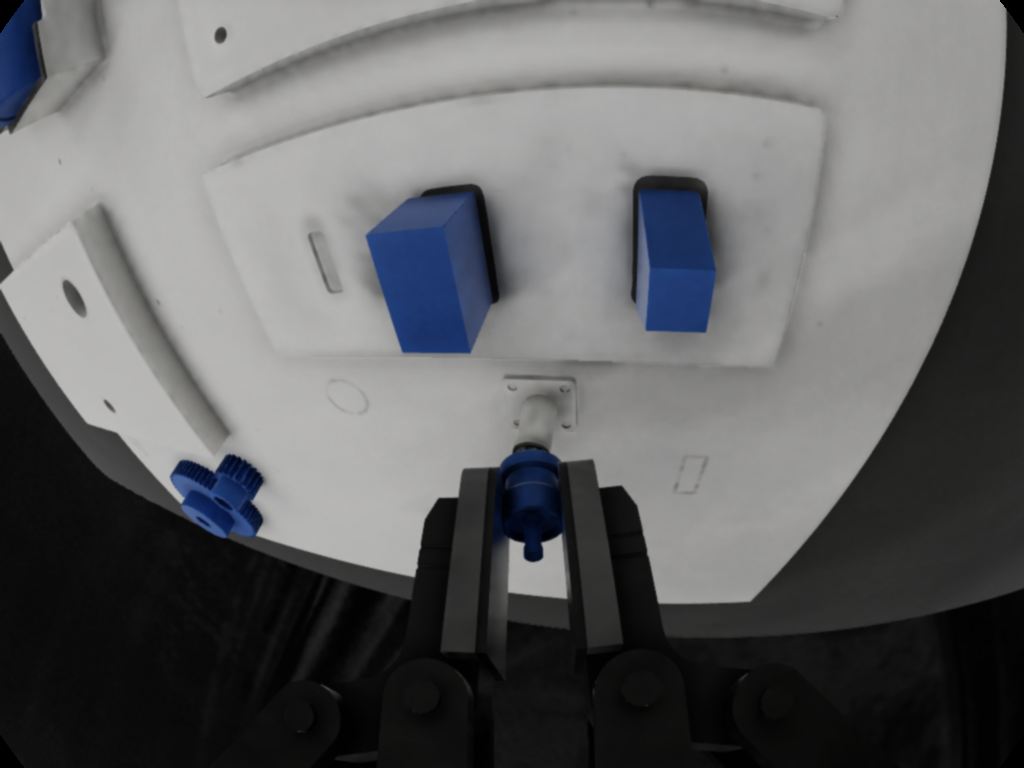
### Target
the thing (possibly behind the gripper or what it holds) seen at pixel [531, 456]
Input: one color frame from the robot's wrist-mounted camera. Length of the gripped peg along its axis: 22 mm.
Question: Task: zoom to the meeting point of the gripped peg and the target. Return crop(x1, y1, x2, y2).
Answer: crop(450, 410, 620, 580)
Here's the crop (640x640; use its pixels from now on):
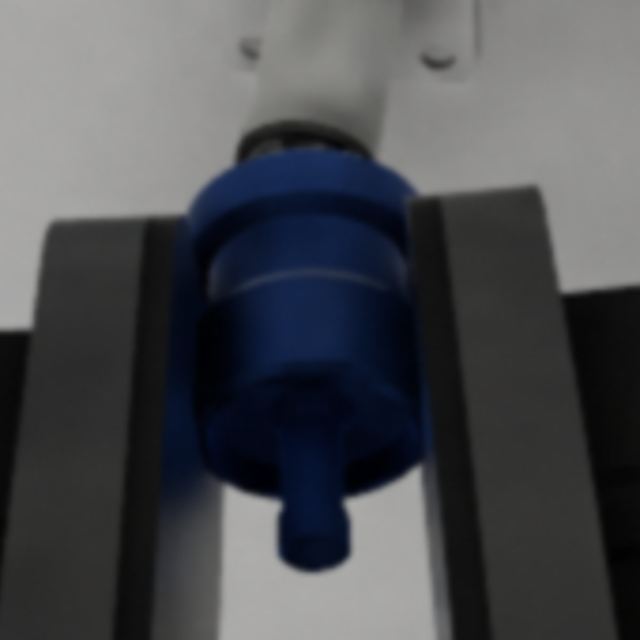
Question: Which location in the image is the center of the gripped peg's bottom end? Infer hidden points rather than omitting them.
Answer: [306, 227]
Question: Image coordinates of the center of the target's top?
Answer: [304, 174]
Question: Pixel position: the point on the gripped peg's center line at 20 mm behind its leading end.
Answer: [313, 522]
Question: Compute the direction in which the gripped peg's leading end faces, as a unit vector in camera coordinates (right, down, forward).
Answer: [0.01, -0.60, 0.80]
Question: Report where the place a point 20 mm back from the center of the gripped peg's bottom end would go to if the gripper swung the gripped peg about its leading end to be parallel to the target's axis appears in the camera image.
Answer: [247, 536]
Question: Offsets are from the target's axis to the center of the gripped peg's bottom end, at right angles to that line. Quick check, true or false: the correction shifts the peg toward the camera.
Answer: True
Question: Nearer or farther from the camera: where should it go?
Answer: nearer
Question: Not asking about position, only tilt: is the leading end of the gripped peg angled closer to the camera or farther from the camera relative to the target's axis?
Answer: farther
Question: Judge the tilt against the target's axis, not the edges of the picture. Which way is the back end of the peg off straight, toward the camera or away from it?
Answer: Toward the camera, by 7°.
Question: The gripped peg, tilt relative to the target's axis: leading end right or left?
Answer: left
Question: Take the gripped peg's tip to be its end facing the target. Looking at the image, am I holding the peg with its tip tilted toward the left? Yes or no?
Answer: Yes
